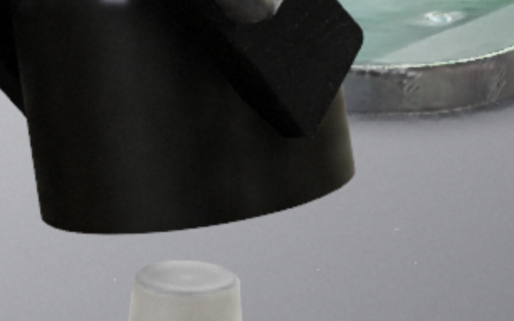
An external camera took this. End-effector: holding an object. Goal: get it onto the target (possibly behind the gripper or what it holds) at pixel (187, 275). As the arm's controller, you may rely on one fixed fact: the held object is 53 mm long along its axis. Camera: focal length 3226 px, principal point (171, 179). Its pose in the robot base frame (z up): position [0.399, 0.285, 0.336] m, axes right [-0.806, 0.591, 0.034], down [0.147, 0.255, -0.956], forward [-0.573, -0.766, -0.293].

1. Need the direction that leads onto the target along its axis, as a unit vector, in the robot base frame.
[0.00, 0.00, -1.00]
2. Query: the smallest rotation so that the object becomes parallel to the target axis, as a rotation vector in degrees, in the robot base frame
[-10, -5, 0]
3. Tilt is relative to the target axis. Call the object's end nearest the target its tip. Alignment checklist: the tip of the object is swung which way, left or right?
right
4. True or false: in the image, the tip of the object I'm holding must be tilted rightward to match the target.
False
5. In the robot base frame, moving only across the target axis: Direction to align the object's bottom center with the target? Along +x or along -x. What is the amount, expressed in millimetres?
0 mm
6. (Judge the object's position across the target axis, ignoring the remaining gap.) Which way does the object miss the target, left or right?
right
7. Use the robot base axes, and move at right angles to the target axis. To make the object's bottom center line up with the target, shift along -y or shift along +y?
-y
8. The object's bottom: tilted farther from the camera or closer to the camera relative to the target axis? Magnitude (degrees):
5° closer
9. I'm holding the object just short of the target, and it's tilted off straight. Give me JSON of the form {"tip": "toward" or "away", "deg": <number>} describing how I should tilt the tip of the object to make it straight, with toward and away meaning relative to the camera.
{"tip": "away", "deg": 5}
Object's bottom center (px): (198, 193)
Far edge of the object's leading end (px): (201, 160)
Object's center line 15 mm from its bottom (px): (184, 103)
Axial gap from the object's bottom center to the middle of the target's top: 15 mm
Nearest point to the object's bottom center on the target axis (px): (190, 191)
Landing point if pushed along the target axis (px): (194, 277)
